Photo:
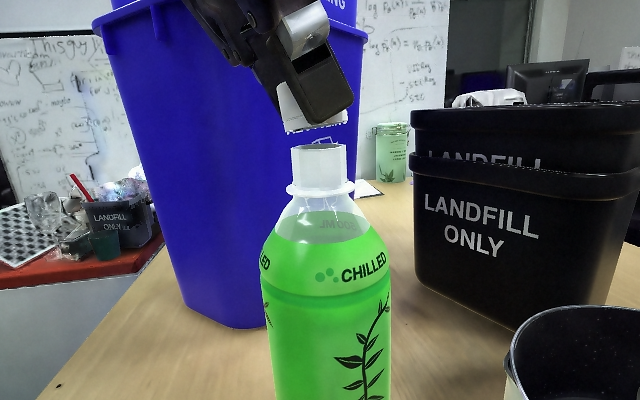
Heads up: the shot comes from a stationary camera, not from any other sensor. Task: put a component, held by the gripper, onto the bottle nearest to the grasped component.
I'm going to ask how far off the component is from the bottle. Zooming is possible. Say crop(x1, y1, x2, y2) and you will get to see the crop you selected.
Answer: crop(270, 110, 370, 210)
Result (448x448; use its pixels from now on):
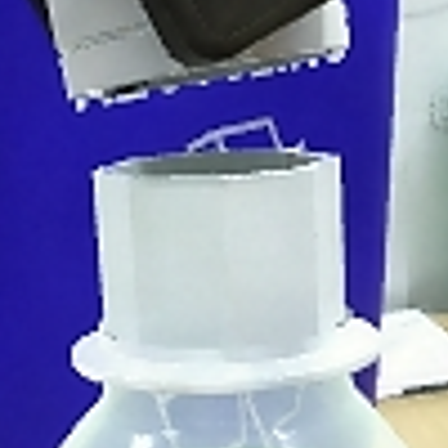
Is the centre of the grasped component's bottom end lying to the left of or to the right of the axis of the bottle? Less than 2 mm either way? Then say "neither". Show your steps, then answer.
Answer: Leading end at (209, 75), bottle at (217, 163)
Gap along the axis ≈ 8.2 mm
Pushed straight on, it lands at (213, 154)
Its miss has a component of 3.6 px to the left
Scale that way ≈ 9.64 px/mm
Offset = 3.6 / 9.64 = 0.4 mm
So: neither
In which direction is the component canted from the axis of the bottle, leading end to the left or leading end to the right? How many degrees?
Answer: 8° right
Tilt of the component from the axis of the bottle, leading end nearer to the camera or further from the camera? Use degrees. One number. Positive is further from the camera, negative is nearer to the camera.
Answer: -5
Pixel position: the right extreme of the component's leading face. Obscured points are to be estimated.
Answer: (349, 49)
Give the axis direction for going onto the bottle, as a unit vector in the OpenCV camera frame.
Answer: [0.05, 0.96, 0.28]
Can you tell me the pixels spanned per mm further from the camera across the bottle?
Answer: 1.2
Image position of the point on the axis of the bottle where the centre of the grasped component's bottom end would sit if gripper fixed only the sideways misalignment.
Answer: (212, 80)
